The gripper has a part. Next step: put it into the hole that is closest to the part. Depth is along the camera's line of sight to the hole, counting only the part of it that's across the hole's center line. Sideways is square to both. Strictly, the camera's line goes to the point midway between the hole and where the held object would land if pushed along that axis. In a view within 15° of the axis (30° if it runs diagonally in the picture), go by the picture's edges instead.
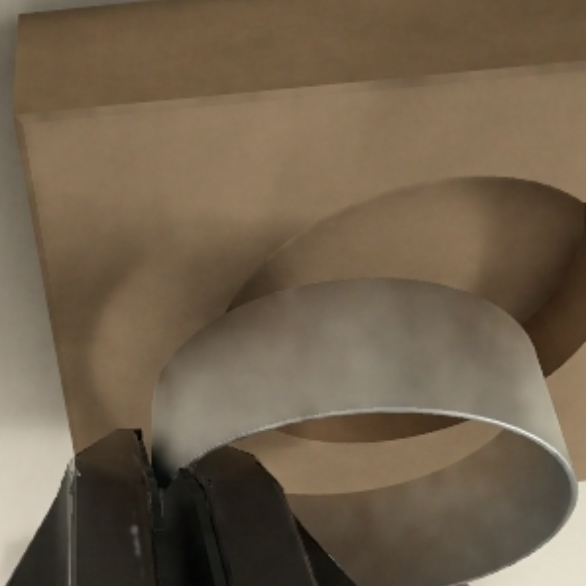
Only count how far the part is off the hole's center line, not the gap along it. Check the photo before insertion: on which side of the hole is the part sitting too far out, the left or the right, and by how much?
The left, 11.0 mm
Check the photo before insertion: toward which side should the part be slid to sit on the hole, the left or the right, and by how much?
The right, 11.0 mm
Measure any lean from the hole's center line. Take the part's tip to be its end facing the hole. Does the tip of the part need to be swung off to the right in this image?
No.
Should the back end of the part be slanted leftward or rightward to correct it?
It should be slanted rightward.
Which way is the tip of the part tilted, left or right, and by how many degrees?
Right, 5 degrees
